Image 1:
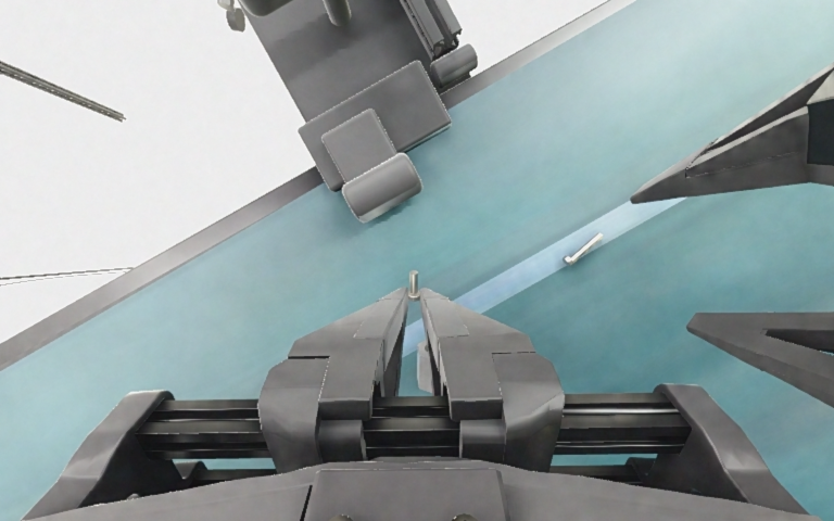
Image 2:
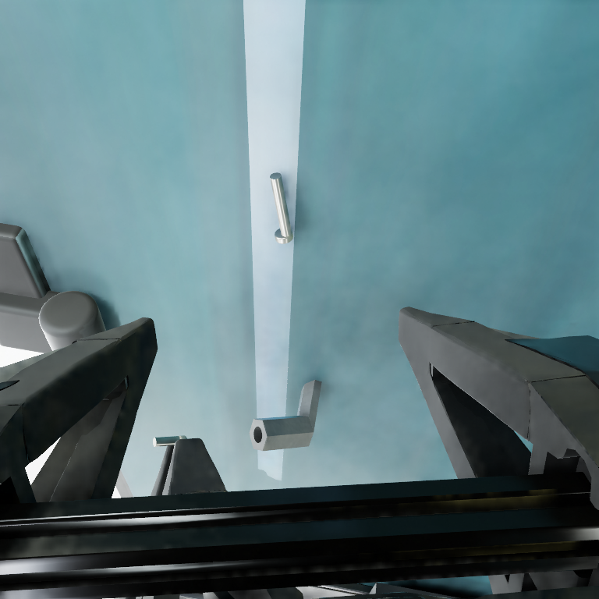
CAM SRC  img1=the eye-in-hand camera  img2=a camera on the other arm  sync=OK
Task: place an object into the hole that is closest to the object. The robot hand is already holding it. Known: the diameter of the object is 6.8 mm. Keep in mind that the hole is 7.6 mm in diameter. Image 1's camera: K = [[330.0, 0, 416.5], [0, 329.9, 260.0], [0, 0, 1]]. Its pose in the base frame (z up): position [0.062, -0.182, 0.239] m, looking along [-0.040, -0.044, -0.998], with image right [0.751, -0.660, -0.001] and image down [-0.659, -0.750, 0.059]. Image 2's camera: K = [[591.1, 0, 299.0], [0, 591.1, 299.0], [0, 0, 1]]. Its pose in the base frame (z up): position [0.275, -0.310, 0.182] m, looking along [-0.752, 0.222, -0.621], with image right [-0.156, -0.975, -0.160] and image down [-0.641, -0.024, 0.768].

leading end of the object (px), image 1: (414, 298)
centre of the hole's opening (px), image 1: (431, 348)
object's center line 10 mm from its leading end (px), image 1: (414, 281)
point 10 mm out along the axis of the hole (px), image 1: (432, 334)
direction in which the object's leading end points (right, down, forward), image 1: [0.01, 0.88, 0.48]
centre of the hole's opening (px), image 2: (257, 434)
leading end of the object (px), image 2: (185, 443)
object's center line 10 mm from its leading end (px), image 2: (163, 444)
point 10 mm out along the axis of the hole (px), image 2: (239, 436)
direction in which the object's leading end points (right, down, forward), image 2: [0.83, 0.07, 0.55]
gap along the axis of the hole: 0.0325 m
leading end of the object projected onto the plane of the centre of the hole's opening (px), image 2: (247, 437)
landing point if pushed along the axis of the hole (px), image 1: (414, 345)
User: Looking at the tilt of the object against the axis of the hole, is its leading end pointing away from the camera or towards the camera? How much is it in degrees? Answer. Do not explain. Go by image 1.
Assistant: towards, 1.2°
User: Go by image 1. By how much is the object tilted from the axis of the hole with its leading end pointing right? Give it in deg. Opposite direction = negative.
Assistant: 1.3
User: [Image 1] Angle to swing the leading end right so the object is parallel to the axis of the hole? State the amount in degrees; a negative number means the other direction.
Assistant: -1.3
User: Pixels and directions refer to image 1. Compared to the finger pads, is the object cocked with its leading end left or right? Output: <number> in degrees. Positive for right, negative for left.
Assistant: -0.1
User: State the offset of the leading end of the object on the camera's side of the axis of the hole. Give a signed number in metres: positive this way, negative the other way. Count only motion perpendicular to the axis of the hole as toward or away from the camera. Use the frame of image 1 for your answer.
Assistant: -0.0013
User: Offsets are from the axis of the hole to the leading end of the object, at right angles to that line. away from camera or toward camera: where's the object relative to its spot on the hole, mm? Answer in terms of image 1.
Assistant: away from camera, 1.3 mm
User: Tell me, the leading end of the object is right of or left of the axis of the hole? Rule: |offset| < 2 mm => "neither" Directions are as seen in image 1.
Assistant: left
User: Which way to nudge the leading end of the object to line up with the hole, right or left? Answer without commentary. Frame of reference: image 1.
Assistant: right
